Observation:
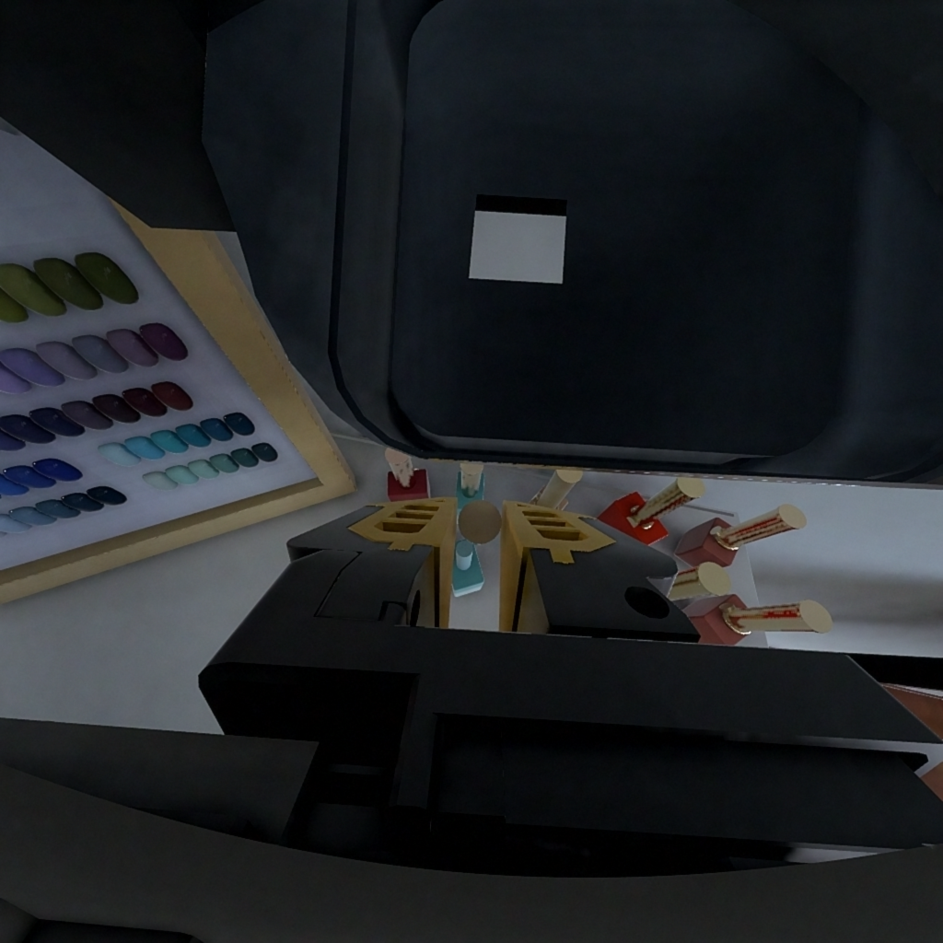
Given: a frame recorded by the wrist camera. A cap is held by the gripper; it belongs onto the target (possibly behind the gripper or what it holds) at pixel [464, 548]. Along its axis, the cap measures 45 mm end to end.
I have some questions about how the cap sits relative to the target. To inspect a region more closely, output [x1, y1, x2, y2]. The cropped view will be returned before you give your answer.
[430, 470, 530, 570]
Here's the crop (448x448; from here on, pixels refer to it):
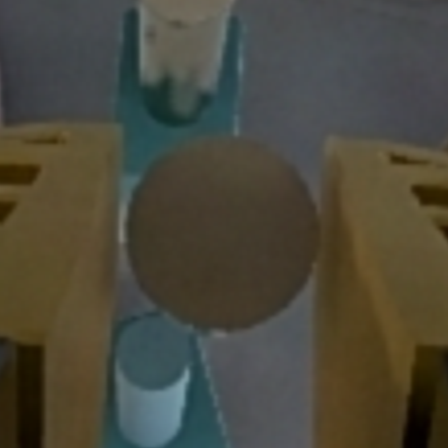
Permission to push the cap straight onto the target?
No. Swing the cap's rear end 13 degrees toward the top of the picture, pivoting on its bottom. Move the cap 5 mm to the left and 1 mm toward the bottom of the picture. Then push it straight on.
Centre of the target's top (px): (153, 353)
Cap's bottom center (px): (208, 276)
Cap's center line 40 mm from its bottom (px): (219, 237)
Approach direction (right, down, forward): [-0.04, 0.47, 0.88]
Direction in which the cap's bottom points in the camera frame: [-0.01, 0.27, 0.96]
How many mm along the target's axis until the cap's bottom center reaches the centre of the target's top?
Unclear when looking along the axis: about 24 to 42 mm. A look from the side would settle it.
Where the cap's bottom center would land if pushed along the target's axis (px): (196, 341)
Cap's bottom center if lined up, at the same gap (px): (158, 290)
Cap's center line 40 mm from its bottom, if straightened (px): (234, 130)
